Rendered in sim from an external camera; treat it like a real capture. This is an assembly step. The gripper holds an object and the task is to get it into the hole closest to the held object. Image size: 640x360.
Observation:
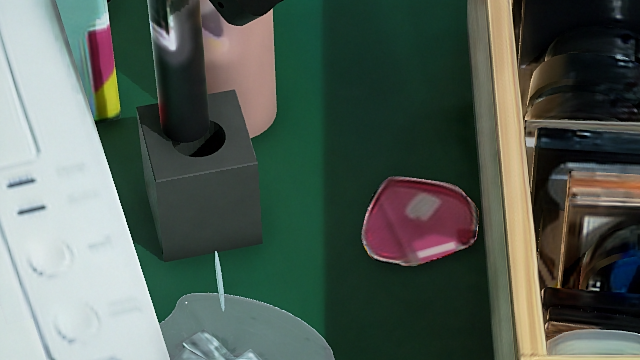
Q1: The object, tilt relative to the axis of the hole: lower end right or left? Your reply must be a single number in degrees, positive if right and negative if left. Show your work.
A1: Lower end at (185, 126)
50 mm back along its center line: (176, 28)
If it were straight, that would be at (176, 29)
The difference has a component of 0.1 px left
At about 2.76 px/mm, that's 0.1 / 2.76 = 0.0 mm
Its top leans asin(0.0 / 50) = 0° that way
Answer: 0
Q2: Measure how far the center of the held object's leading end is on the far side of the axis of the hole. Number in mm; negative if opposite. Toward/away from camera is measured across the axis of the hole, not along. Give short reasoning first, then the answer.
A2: Lower end at (185, 126), hole at (198, 137)
Gap along the axis ≈ 1.1 mm
Pushed straight in, it lands at (185, 128)
Its miss has a component of 10.3 px away from the camera
Scale that way ≈ 1.85 px/mm
Offset = 10.3 / 1.85 = 5.6 mm
Answer: 5.6
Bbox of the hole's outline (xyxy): [171, 118, 225, 157]
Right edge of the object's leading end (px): (210, 124)
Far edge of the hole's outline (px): (196, 118)
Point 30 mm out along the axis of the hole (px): (193, 80)
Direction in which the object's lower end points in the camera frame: [0.02, 0.69, 0.72]
